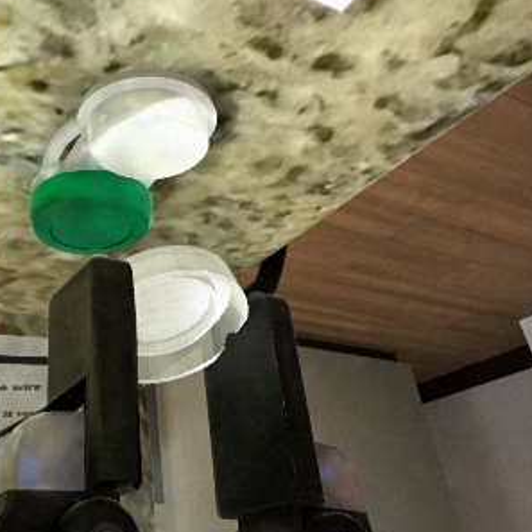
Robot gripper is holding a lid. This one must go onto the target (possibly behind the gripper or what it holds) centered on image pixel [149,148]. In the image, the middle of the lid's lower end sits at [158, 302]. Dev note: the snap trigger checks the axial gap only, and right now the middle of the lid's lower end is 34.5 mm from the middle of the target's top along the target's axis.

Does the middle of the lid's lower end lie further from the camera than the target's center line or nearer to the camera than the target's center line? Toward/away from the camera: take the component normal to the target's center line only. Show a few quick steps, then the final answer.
Leading end at [158, 302], target at [149, 148]
Gap along the axis ≈ 34.5 mm
Pushed straight on, it lands at [147, 163]
Its miss has a component of 14.5 px further from the camera
Scale that way ≈ 2.61 px/mm
Offset = 14.5 / 2.61 = 5.6 mm
Answer: further
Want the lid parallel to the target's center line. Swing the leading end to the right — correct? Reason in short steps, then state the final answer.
Leading end at [158, 302]
10 mm back along its center line: [172, 342]
If it were straight, that would be at [162, 351]
The difference has a component of 9.9 px to the right
At about 5.29 px/mm, that's 9.9 / 5.29 = 1.9 mm
Its rear end leans asin(1.9 / 10) = 11° that way, so its leading end points to the left
Answer: yes
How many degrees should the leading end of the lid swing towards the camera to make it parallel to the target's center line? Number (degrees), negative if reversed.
17
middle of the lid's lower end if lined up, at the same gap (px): [161, 290]
